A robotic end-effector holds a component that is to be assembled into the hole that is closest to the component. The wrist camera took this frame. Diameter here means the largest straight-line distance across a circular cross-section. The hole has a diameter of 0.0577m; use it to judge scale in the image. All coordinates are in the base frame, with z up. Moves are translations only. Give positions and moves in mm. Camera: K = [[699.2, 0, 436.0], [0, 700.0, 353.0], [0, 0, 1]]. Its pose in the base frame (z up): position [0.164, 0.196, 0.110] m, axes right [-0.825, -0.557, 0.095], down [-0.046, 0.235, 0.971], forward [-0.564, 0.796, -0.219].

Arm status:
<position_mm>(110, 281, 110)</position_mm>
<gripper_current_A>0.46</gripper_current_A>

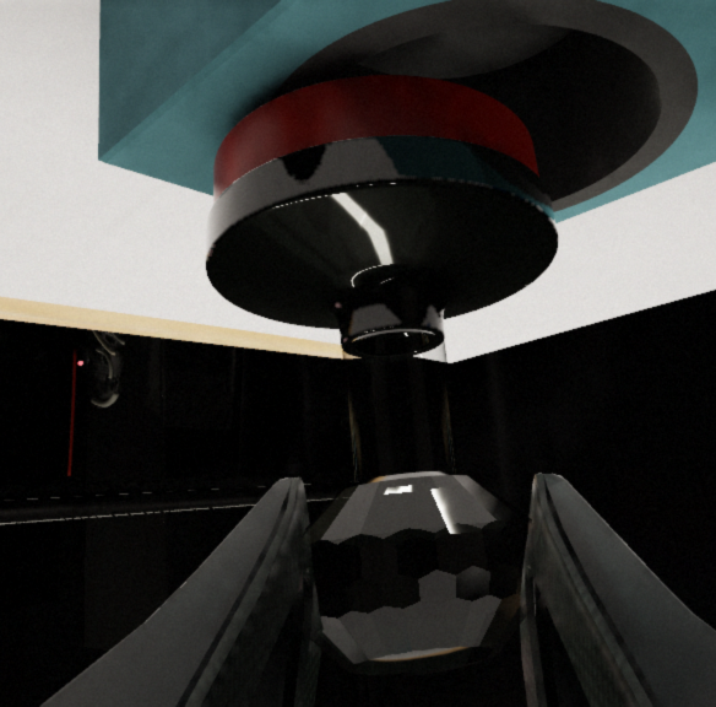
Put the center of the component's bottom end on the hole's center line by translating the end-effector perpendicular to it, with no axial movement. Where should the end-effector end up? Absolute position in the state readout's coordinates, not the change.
(96, 273, 110)
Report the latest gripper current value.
0.46 A
